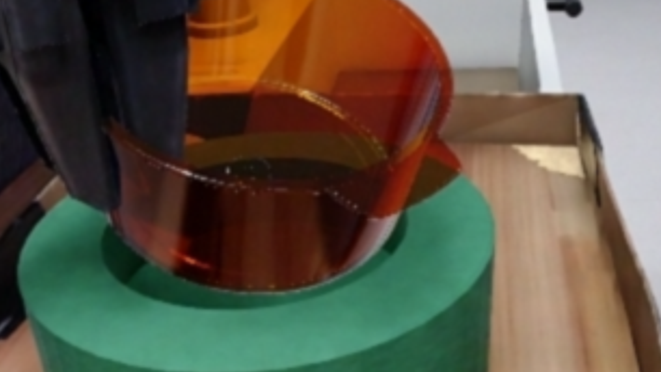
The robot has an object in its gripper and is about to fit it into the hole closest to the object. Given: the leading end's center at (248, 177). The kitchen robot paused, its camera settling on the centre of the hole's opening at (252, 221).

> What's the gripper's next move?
Tilt the object's rear end 10° left and 20° away from the camera, pivoting on its leading end. Shift the object 2.8 mm away from the camera. Then slide it straight in.
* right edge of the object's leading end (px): (395, 178)
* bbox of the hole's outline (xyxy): [100, 157, 407, 309]
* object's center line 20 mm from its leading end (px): (256, 117)
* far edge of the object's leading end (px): (245, 82)
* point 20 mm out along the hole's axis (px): (244, 153)
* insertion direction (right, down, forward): [0.10, 0.86, 0.50]
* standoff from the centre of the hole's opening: 14.6 mm
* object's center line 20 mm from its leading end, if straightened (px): (240, 103)
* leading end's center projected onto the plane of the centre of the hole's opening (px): (254, 226)
